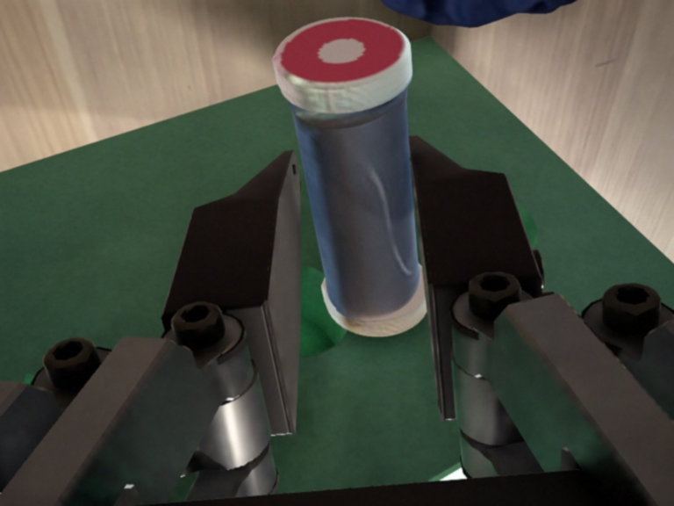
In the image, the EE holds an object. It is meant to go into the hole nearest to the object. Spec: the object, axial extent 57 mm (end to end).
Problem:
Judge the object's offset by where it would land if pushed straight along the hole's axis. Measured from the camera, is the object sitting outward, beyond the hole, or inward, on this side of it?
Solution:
Inward
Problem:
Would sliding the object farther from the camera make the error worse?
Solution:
No
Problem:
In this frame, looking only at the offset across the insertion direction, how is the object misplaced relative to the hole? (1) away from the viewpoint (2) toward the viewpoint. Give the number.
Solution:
2
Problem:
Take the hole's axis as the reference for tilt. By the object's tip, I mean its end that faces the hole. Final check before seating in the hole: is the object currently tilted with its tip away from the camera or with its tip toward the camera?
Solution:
It is tilted with its tip 5° toward the camera.
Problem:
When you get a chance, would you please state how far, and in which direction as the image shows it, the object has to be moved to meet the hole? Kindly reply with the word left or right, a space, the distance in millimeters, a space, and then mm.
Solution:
left 16.5 mm
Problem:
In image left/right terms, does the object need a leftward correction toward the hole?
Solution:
Yes
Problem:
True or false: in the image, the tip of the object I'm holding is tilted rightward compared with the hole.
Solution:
True
